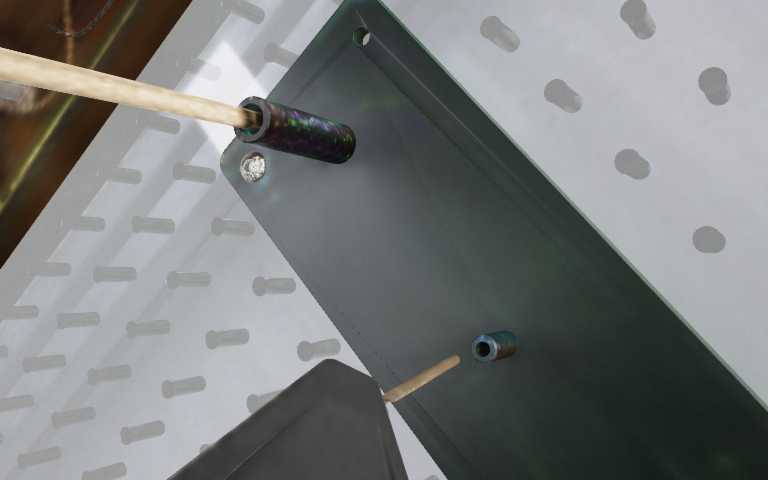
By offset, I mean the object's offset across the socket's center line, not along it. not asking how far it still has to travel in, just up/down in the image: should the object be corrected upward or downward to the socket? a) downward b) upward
b
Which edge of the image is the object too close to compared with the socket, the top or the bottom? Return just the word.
bottom
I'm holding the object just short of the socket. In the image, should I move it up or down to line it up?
up
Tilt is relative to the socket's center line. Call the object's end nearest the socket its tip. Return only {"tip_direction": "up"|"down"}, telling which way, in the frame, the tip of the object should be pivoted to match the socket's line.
{"tip_direction": "down"}
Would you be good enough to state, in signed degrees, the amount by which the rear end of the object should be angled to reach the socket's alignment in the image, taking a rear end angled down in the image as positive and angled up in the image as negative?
-7°
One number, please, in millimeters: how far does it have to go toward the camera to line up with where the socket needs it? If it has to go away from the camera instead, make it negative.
+5.0 mm
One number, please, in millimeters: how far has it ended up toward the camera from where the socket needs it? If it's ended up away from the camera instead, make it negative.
-5.0 mm
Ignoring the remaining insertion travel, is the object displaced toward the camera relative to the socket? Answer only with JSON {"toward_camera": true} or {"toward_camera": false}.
{"toward_camera": false}
